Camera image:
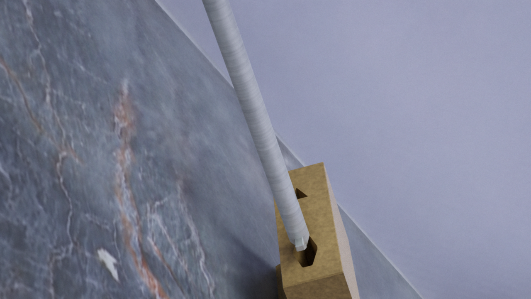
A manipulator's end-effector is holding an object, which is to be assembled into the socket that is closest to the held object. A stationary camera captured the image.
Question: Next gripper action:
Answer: It's lined up and straight, so push it straight in.

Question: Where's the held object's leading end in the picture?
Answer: (302, 245)

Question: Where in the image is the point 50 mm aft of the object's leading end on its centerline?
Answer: (261, 130)

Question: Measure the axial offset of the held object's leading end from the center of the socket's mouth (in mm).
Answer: 3 mm

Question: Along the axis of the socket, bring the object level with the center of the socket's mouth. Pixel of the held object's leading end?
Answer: (304, 250)

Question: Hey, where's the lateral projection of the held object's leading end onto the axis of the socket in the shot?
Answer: (303, 245)
